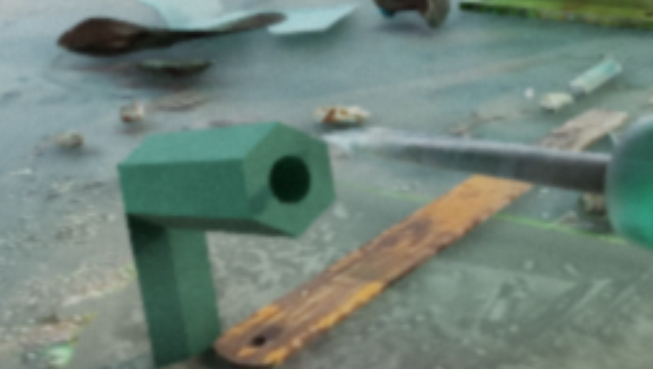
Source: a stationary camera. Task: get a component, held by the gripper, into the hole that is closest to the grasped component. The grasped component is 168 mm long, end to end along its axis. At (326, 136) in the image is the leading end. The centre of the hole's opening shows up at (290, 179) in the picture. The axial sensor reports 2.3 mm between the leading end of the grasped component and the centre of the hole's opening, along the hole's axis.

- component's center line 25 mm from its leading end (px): (397, 146)
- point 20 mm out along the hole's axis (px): (348, 179)
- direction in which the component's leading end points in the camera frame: [-0.50, -0.12, 0.86]
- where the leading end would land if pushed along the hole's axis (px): (320, 136)
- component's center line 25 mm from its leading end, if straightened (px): (404, 130)
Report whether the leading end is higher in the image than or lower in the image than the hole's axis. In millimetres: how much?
8.2 mm higher
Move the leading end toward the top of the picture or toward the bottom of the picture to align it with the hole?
down
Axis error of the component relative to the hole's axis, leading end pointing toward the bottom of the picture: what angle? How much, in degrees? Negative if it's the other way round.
-6.2
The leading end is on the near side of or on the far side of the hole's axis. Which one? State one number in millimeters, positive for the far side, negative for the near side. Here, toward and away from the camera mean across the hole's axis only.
+7.3
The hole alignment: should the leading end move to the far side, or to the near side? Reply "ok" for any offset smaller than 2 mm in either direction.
near side
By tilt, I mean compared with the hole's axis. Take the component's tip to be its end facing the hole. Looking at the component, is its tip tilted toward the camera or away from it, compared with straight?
away
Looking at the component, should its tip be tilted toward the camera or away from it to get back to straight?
toward
